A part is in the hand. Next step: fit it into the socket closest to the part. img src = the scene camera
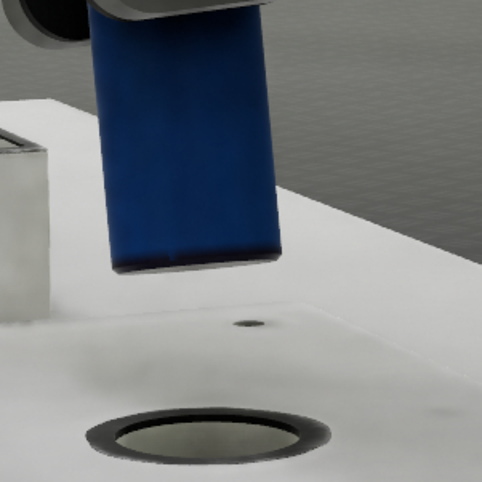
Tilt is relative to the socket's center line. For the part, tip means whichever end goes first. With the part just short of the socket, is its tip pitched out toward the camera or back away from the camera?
Out toward the camera
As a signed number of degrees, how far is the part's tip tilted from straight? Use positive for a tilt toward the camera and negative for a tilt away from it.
+13°
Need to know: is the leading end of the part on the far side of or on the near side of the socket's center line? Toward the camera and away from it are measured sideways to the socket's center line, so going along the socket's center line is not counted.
far side
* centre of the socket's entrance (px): x=207, y=435
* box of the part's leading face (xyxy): [112, 259, 282, 275]
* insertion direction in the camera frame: [0.00, 0.97, 0.24]
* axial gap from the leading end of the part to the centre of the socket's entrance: 15.3 mm
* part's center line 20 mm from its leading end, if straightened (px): x=194, y=48
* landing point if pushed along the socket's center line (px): x=199, y=430
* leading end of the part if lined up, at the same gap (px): x=205, y=271
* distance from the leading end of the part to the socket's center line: 2.1 mm
